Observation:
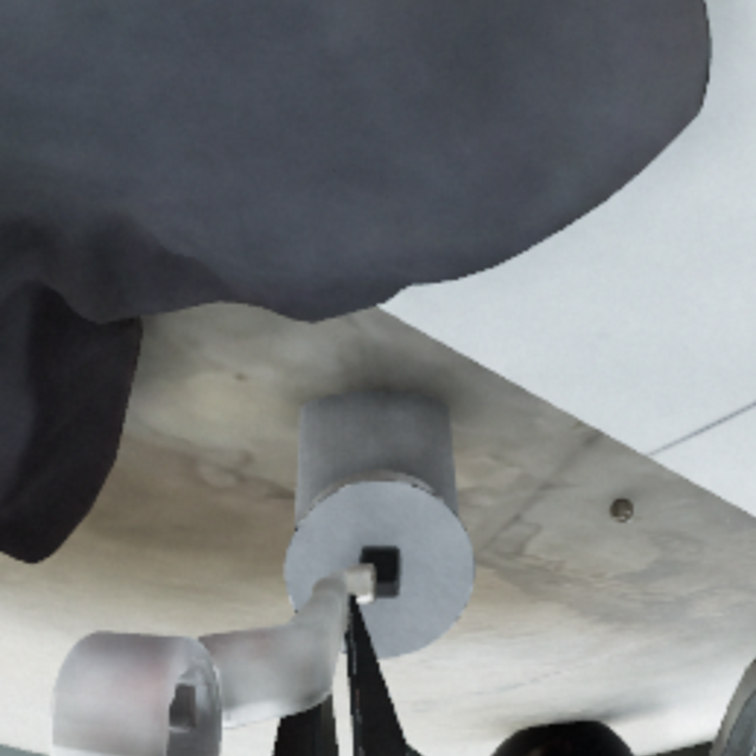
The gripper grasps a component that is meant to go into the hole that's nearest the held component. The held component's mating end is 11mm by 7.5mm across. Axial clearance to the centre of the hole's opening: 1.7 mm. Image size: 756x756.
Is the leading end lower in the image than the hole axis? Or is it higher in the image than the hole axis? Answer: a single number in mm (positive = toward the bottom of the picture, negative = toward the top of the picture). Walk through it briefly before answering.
Leading end at (363, 582), hole at (380, 572)
Gap along the axis ≈ 1.7 mm
Pushed straight in, it lands at (363, 581)
Its miss has a component of 8.6 px toward the bottom of the picture
Scale that way ≈ 3.41 px/mm
Offset = 8.6 / 3.41 = 2.5 mm
=> 2.5
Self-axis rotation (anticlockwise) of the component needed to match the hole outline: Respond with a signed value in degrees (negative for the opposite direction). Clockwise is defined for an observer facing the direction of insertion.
-4
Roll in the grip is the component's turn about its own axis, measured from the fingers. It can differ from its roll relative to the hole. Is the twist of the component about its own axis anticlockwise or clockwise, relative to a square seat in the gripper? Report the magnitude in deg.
5° clockwise
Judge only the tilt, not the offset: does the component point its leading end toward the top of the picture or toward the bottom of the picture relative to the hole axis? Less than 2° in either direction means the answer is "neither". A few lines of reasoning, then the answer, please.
Leading end at (363, 582)
50 mm back along its center line: (361, 597)
If it were straight, that would be at (363, 640)
The difference has a component of 41.8 px toward the top of the picture
At about 4.46 px/mm, that's 41.8 / 4.46 = 9.4 mm
Its rear end leans asin(9.4 / 50) = 11° that way, so its leading end points toward the bottom of the picture
=> down
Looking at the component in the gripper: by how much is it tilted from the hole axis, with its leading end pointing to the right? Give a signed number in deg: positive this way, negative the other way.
0
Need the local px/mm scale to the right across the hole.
3.6
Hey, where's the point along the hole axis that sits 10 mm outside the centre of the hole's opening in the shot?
(381, 581)
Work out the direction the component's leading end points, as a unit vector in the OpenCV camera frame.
[0.06, 0.38, 0.92]
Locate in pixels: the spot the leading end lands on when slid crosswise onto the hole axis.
(380, 573)
